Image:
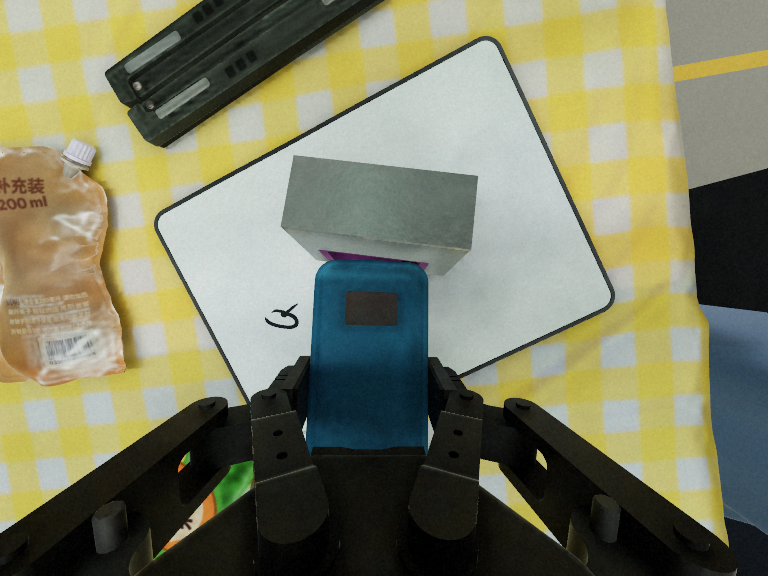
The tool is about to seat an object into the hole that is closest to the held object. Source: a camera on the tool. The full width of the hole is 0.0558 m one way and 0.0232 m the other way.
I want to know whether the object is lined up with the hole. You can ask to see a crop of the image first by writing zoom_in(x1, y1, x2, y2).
zoom_in(260, 160, 650, 550)
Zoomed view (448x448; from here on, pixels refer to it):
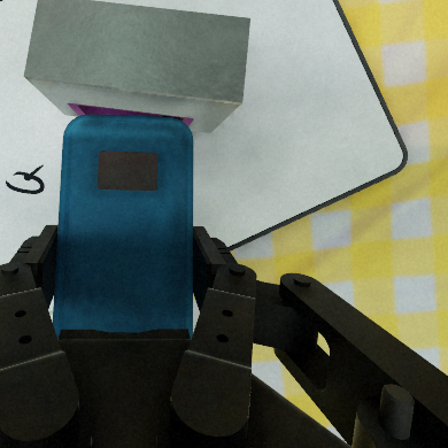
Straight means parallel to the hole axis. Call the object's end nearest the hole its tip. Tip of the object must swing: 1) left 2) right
2
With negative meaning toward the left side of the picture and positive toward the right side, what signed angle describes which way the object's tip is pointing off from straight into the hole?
-6°
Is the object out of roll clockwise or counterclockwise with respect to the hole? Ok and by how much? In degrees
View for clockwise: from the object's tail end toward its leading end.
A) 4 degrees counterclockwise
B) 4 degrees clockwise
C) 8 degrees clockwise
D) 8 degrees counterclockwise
B
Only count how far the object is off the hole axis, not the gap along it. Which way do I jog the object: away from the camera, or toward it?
away
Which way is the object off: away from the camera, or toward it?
toward
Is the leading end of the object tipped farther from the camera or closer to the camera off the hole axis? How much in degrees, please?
Farther, 1 degree
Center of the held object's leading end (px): [129, 119]
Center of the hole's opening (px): [131, 116]
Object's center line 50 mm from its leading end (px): [125, 232]
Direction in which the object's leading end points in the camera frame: [0.02, -0.99, 0.14]
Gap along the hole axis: 9 mm
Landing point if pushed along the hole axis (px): [131, 101]
